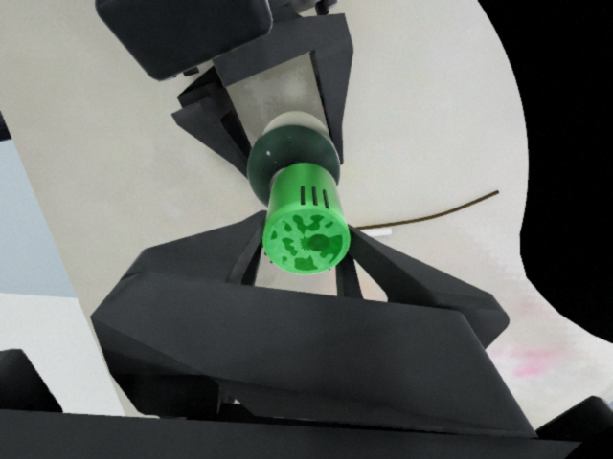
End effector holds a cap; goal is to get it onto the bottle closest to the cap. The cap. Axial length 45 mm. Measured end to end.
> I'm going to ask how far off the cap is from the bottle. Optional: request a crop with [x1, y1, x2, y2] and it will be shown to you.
[240, 120, 370, 250]
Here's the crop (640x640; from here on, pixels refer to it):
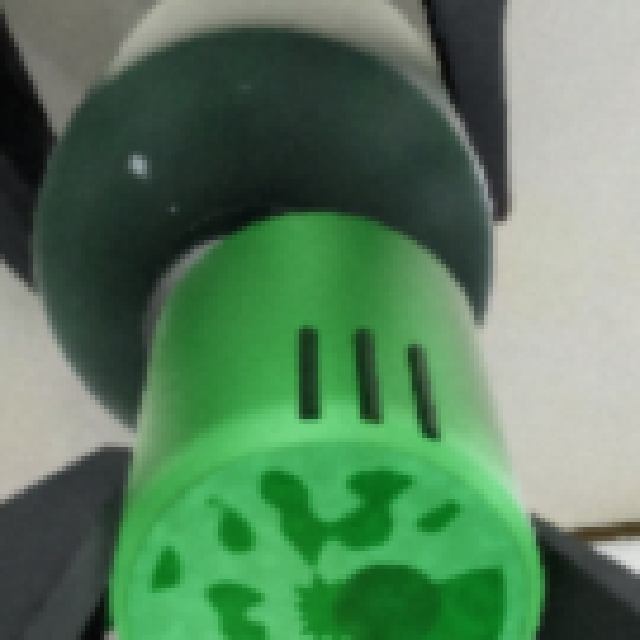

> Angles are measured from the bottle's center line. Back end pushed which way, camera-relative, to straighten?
Toward the camera.

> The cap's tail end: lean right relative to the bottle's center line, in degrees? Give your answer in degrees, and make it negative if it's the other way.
1

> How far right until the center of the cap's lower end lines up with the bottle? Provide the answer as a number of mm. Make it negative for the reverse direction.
-6.8

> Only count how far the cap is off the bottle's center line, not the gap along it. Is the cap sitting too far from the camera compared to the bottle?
Yes

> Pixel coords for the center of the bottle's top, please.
(256, 344)

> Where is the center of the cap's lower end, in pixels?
(316, 367)

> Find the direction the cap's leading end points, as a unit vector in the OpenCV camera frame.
[-0.03, -0.57, 0.82]

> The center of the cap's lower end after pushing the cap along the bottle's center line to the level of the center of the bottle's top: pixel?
(316, 358)

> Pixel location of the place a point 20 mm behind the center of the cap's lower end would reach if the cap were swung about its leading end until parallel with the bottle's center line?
(317, 444)

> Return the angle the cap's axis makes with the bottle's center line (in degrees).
5
